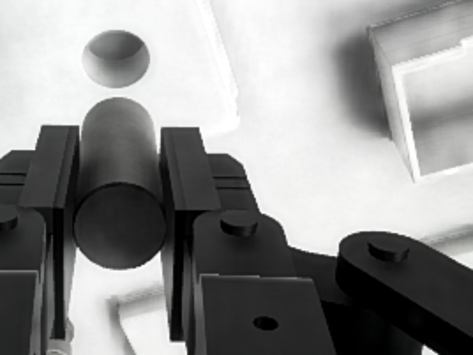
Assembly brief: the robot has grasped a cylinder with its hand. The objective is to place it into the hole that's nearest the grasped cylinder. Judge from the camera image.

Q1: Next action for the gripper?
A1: Swing the cylinder's tail end 17° away from the camera, pivoting on its leading end. Then slide it straight in.
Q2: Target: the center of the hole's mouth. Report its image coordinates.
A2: (115, 60)
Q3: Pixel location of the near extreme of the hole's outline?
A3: (114, 30)
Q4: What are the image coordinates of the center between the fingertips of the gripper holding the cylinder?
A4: (119, 190)
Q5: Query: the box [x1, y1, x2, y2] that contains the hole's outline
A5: [81, 30, 149, 88]
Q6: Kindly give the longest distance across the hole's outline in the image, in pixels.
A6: 68 px
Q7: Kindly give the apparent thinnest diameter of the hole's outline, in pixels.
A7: 58 px
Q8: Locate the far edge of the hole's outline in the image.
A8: (116, 88)
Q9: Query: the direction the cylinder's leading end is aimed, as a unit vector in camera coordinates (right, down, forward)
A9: [0.01, -0.30, 0.95]
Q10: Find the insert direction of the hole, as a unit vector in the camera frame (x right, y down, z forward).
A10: [0.00, -0.56, 0.83]
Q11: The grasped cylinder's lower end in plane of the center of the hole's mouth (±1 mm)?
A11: No
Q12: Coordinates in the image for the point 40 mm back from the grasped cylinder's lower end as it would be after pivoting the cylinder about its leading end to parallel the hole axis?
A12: (122, 260)
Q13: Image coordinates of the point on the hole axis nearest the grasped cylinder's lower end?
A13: (118, 131)
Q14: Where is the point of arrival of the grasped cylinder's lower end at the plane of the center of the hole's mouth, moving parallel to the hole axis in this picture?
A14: (115, 59)
